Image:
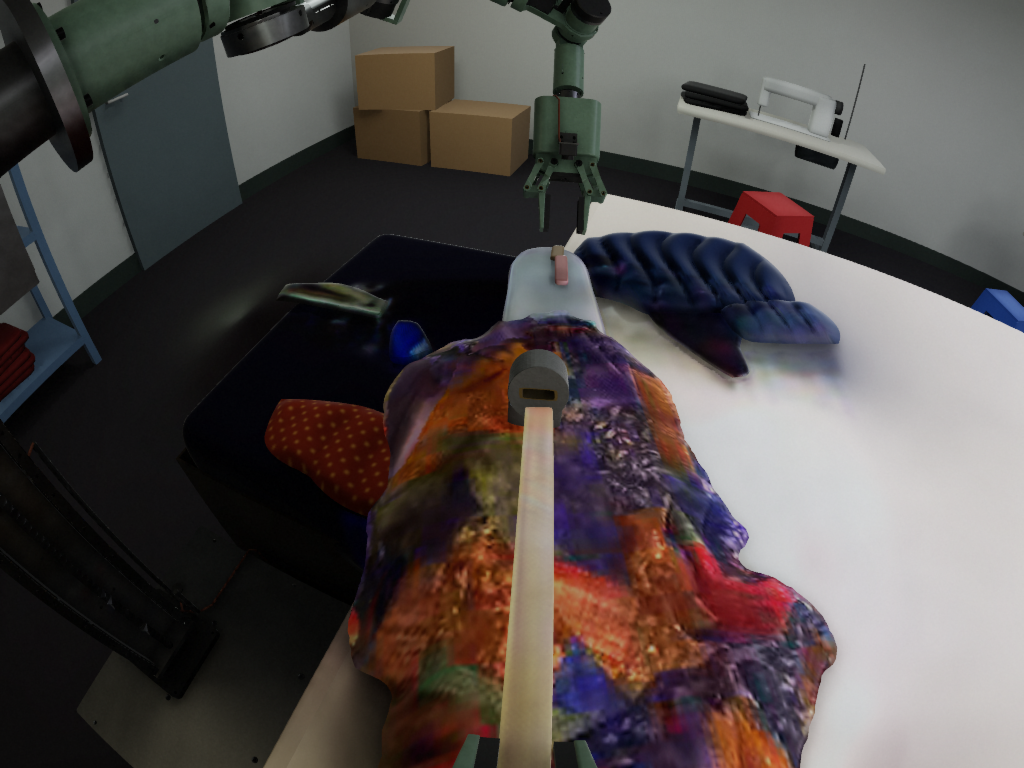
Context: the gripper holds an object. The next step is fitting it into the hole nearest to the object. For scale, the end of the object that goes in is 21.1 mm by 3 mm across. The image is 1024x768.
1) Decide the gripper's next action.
Roll the object 3° clockwise, as seen from its back end. Shift the object 4.3 mm to the far side. Then push it straight in.
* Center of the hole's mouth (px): [538, 394]
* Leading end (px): [539, 408]
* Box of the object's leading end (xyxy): [525, 406, 552, 410]
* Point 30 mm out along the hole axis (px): [538, 413]
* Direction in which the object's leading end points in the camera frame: [0.06, -0.49, 0.87]
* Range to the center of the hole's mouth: 41.9 cm
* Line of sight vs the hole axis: 30°
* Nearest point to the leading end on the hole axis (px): [538, 412]
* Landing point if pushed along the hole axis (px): [539, 389]
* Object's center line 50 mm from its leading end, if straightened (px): [538, 446]
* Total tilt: 1°
